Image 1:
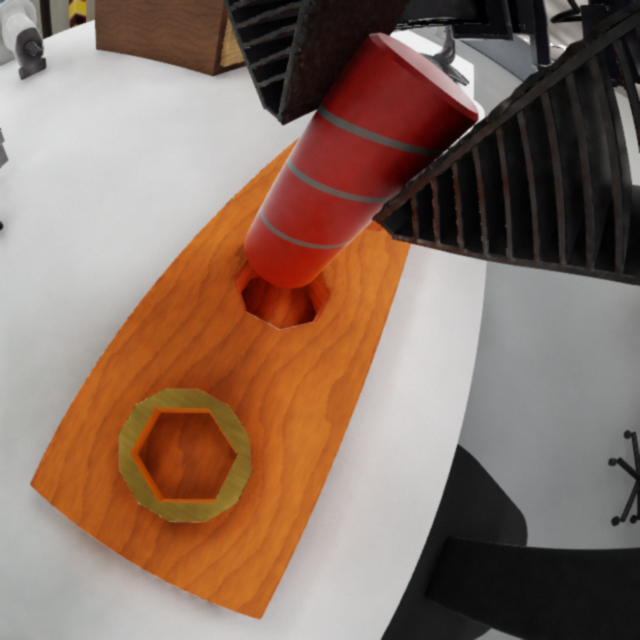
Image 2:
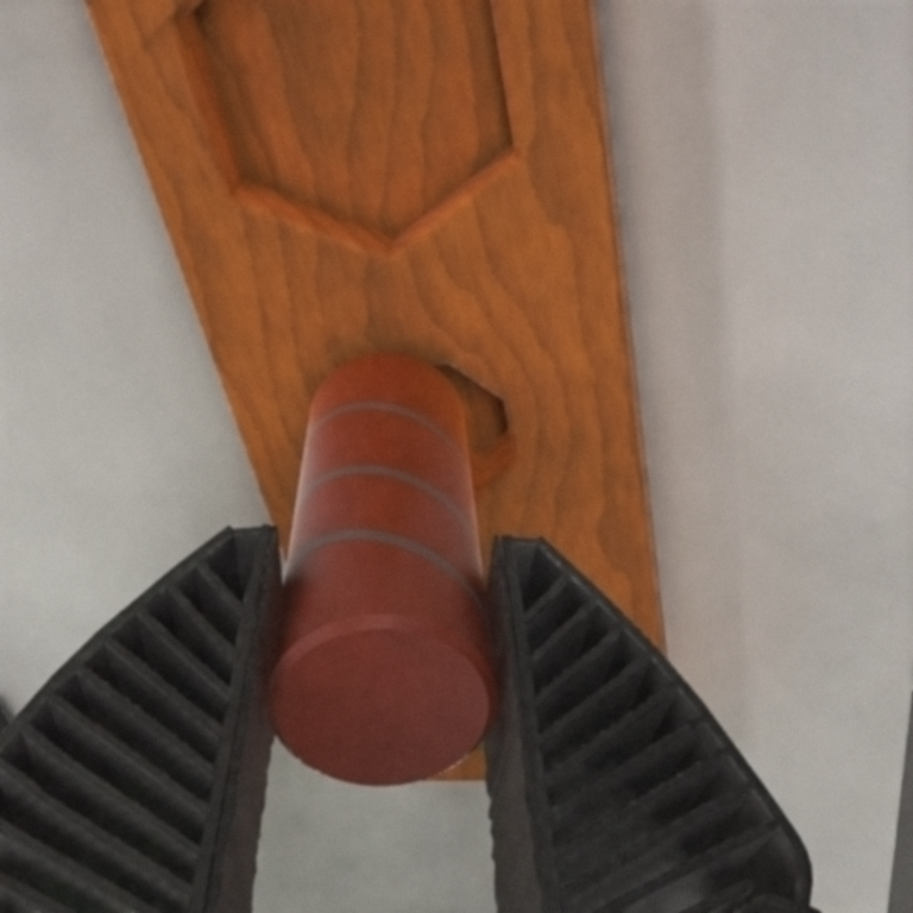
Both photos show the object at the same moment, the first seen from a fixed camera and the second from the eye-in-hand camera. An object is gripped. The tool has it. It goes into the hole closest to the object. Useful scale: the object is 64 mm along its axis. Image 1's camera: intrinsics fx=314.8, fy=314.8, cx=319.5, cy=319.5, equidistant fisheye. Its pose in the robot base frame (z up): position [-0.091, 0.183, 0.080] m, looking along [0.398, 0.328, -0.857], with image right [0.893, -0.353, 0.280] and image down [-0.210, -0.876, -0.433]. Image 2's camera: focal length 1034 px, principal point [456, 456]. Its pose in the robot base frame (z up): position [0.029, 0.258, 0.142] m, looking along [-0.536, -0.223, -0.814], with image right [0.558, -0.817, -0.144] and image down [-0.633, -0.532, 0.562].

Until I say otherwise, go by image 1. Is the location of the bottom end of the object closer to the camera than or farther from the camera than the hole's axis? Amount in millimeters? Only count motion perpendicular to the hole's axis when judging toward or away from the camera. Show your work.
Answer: Image 1: leading end at [282, 253], hole at [284, 285]
Image 2: leading end at [387, 419], hole at [431, 438]
Let g be the gap along the axis, d the offset away from image 1's camera, and s the offset to the right in image 1
s ≈ -3.5 mm
In image 1 it looks 8.8 mm out along the axis: 0.56 g + 0.83 d + 0.03 s = 8.8
In image 2 it looks -0.8 mm out along the axis: 0.57 g - 0.65 d - 0.5 s = -0.8
Solving: g = 4.4 mm, d = 7.8 mm
So: Farther, 7.8 mm

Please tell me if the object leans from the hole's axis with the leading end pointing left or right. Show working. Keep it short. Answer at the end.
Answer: Leading end at [282, 253]
50 mm back along its center line: [385, 121]
If it were straight, that would be at [335, 97]
The difference has a component of 55.4 px right
At about 5.33 px/mm, that's 55.4 / 5.33 = 10.4 mm
Its rear end leans asin(10.4 / 50) = 12° that way, so its leading end points left
So: Left

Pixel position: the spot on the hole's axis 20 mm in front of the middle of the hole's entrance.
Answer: [299, 242]

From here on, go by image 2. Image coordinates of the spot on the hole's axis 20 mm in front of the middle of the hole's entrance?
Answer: [409, 512]

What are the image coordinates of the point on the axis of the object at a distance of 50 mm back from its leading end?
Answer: [383, 624]

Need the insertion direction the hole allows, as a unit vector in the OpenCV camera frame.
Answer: [0.14, -0.56, 0.81]

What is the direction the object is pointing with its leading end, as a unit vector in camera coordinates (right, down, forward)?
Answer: [-0.05, -0.50, 0.86]

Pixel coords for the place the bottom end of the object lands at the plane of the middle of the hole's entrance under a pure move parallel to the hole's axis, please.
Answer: [392, 405]

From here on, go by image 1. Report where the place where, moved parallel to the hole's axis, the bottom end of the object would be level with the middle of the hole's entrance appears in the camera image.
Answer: [279, 262]

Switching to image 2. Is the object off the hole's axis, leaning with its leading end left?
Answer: Yes

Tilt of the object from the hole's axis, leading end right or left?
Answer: Left

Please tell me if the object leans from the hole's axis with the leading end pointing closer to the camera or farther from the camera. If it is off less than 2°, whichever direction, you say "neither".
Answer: Farther
